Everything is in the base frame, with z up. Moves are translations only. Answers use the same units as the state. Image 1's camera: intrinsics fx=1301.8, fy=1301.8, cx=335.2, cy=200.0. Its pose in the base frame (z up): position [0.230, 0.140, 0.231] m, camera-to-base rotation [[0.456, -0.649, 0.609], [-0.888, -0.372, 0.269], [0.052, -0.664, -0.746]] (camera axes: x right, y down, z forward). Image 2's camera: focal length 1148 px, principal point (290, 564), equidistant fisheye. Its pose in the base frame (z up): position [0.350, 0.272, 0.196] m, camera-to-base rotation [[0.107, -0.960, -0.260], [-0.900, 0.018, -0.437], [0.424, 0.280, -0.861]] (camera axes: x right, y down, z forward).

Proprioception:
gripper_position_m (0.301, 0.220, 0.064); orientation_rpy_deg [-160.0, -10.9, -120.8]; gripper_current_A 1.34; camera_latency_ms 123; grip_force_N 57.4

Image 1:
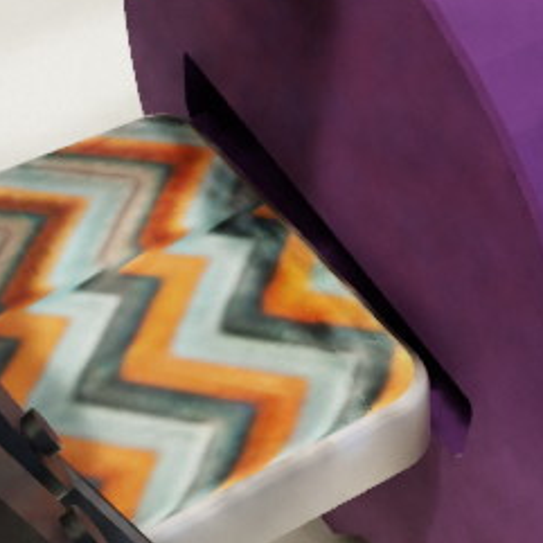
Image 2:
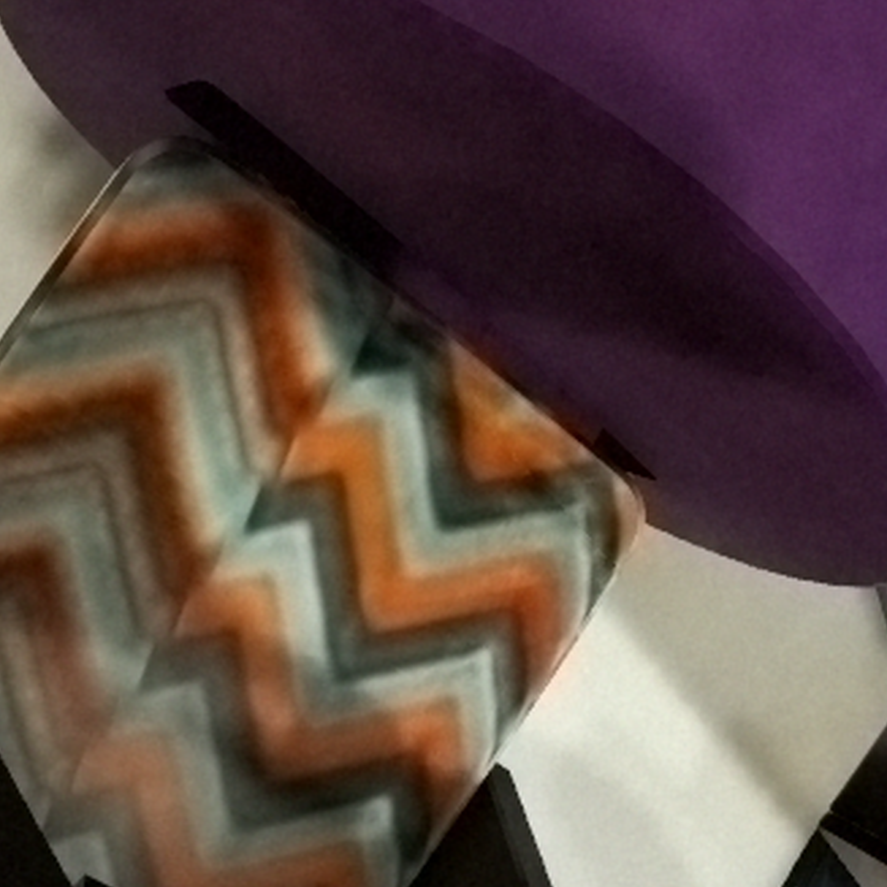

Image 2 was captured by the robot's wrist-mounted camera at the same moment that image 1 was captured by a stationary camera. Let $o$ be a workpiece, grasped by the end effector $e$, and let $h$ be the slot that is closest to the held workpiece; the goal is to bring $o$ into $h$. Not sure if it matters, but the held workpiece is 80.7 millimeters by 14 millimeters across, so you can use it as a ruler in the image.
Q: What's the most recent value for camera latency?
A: 123 ms

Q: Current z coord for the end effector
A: 0.064
